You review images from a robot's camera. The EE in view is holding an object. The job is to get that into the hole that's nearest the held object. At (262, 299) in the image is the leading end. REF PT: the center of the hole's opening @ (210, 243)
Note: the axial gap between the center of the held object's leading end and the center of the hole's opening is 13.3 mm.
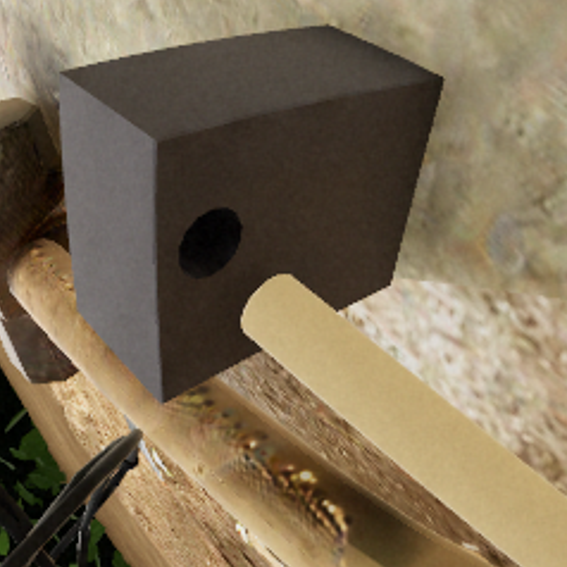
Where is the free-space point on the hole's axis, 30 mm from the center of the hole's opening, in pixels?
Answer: (312, 326)

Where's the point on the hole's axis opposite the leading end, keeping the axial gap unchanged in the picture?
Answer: (252, 277)

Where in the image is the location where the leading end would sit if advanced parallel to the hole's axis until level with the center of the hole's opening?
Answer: (221, 265)

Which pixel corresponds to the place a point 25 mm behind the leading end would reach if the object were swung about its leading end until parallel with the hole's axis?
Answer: (352, 373)

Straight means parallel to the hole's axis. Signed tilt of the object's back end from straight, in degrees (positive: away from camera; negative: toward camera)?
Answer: +13°

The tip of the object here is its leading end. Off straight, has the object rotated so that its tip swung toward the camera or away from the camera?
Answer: Toward the camera

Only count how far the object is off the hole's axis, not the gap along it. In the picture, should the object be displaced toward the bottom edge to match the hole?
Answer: No

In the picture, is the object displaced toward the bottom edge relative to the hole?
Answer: Yes

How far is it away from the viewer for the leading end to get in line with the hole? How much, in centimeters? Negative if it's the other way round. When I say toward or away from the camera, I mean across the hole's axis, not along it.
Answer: -0.7

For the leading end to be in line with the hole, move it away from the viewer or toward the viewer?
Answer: Toward
